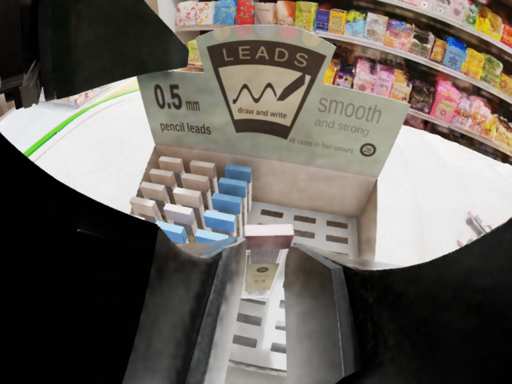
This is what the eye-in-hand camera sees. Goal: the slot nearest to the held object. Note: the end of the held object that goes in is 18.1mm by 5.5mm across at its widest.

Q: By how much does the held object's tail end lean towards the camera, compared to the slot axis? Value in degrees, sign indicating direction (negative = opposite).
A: 1

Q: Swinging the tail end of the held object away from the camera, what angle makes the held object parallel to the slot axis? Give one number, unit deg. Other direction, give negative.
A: 1

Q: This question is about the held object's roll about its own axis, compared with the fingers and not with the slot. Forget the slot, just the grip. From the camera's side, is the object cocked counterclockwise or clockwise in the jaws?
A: counterclockwise

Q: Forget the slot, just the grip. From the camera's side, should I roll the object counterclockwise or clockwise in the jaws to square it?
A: clockwise

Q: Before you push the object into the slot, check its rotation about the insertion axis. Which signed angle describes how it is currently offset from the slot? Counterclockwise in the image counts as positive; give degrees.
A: +16°

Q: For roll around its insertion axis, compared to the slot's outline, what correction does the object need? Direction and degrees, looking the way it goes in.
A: Clockwise 16°

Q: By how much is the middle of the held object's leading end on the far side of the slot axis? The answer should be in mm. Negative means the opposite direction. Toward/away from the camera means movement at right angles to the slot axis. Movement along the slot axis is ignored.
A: 1.5

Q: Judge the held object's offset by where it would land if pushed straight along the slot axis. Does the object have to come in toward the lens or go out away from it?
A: in

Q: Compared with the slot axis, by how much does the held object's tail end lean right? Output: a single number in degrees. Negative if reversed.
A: 3

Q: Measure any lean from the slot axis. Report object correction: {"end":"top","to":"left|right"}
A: {"end":"top","to":"left"}

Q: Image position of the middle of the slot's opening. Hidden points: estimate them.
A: (252, 298)

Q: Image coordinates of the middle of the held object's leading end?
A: (255, 294)

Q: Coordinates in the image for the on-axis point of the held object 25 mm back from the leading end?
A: (258, 279)

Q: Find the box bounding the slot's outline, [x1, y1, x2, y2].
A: [238, 292, 266, 304]

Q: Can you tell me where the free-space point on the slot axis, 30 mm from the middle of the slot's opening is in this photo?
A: (252, 280)

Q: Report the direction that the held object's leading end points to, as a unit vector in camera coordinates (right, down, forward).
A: [-0.07, 0.67, 0.74]

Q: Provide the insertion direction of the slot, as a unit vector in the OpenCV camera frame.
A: [-0.02, 0.69, 0.72]

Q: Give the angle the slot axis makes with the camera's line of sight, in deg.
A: 19

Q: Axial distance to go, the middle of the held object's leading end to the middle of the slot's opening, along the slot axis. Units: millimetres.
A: 3.6 mm

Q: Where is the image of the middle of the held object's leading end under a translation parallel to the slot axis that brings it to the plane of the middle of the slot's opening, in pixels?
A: (255, 296)

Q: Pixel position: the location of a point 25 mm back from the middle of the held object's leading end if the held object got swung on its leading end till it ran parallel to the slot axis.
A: (256, 278)
